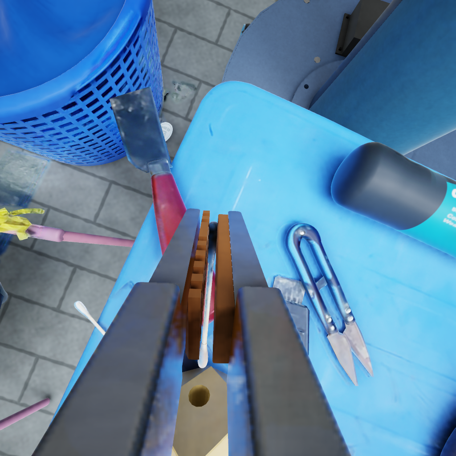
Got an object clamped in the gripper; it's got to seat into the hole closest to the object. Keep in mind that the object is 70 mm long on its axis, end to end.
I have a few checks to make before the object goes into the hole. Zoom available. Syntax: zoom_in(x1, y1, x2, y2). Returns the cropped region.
zoom_in(120, 286, 290, 456)
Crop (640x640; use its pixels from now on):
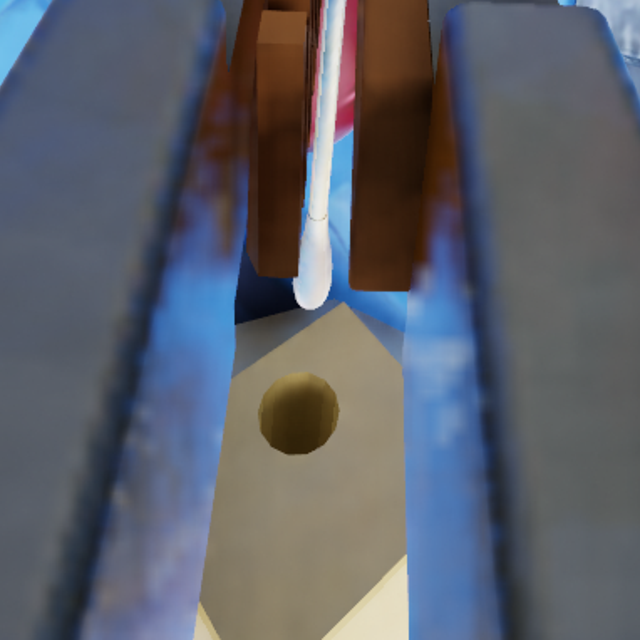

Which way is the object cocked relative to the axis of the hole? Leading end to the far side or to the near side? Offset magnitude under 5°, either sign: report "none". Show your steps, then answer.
If it were straight, the object would be seen about 41° from end-on
It's seen about 34° from end-on
Its back end leans 41 - 34 = 7° to the near side, so its leading end points to the far side
Answer: far side

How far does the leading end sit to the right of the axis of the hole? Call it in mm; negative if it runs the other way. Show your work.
Leading end at (310, 299), hole at (298, 411)
Gap along the axis ≈ 20.5 mm
Pushed straight in, it lands at (299, 425)
Its miss has a component of 1.8 px right
Scale that way ≈ 7.9 px/mm
Offset = 1.8 / 7.9 = 0.2 mm
Answer: 0.2

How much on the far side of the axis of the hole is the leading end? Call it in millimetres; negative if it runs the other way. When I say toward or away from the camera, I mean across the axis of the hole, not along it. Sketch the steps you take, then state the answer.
Leading end at (310, 299), hole at (298, 411)
Gap along the axis ≈ 20.5 mm
Pushed straight in, it lands at (299, 425)
Its miss has a component of 13.5 px to the near side
Scale that way ≈ 7.99 px/mm
Offset = 13.5 / 7.99 = 1.7 mm
Answer: -1.7

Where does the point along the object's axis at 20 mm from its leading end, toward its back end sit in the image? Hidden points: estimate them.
(319, 179)

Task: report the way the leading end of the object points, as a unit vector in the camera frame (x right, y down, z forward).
[-0.10, 0.91, 0.41]

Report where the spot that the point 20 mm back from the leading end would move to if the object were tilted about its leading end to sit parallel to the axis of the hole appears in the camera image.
(322, 162)

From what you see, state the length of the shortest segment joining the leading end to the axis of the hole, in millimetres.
1.7
